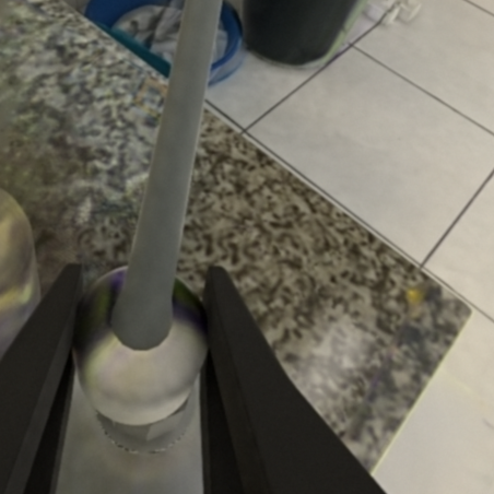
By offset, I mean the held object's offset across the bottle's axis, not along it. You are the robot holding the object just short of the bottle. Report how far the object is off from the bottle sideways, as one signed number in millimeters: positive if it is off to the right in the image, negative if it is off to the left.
-3.4 mm

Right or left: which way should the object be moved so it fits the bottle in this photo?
right

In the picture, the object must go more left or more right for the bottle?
More right

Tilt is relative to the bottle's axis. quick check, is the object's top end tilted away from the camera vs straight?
no

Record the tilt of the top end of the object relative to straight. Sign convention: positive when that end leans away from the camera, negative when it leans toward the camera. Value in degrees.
-4°
